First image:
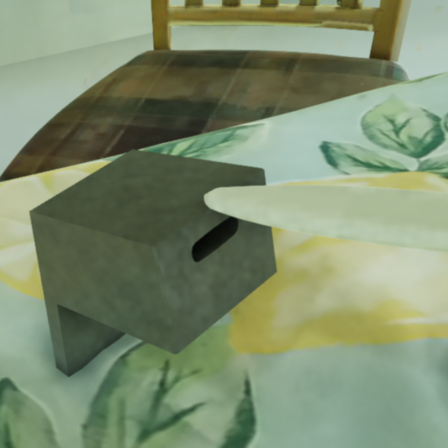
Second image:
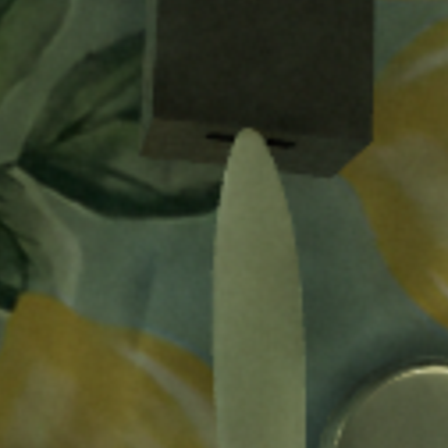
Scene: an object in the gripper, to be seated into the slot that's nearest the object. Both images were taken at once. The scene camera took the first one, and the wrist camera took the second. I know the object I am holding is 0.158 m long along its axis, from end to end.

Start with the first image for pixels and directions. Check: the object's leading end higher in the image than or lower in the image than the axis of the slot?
Higher
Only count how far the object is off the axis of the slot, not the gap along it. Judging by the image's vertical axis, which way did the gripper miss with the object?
Up
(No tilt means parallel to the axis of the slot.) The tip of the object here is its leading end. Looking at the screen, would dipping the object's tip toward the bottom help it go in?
No
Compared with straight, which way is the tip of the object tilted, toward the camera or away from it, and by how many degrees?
Toward the camera, 4°
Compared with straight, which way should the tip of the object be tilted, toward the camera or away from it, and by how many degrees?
Away from the camera, 4°
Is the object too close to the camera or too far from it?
Too close
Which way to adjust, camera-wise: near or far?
Far.
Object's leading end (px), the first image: (205, 197)
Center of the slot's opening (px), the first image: (215, 238)
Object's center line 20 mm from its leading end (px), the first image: (317, 209)
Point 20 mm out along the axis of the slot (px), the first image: (316, 263)
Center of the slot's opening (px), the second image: (250, 140)
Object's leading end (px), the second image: (248, 128)
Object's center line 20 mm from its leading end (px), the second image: (255, 270)
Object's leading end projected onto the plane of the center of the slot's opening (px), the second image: (248, 121)
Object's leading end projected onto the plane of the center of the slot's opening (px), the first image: (200, 196)
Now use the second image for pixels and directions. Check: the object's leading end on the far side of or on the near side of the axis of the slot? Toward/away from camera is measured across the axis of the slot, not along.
Near side
